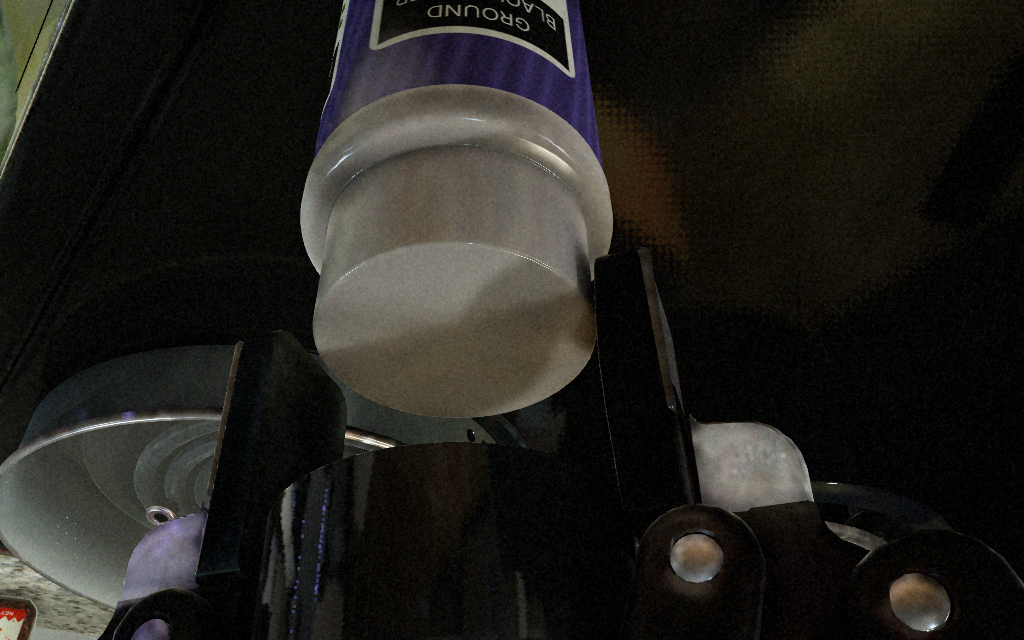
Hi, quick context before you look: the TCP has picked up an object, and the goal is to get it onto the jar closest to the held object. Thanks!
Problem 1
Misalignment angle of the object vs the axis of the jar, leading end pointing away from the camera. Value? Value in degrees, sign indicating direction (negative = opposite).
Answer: -1
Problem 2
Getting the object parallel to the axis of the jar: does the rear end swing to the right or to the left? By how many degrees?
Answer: 1 deg left
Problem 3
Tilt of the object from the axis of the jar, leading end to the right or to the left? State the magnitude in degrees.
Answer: 1 deg left
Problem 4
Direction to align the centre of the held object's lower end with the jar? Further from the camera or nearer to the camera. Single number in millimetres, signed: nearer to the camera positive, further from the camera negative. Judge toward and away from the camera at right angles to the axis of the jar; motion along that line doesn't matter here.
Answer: 7
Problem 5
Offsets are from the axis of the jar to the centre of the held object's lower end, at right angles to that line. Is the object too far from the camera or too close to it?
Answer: Too far from the camera, by 7 mm.
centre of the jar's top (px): [455, 342]
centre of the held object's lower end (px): [452, 532]
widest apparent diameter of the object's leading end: 364 px
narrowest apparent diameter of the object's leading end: 158 px
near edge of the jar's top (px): [457, 242]
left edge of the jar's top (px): [311, 339]
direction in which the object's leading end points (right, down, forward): [-0.04, -0.78, 0.62]
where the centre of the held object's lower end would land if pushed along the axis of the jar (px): [455, 371]
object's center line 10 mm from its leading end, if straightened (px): [450, 612]
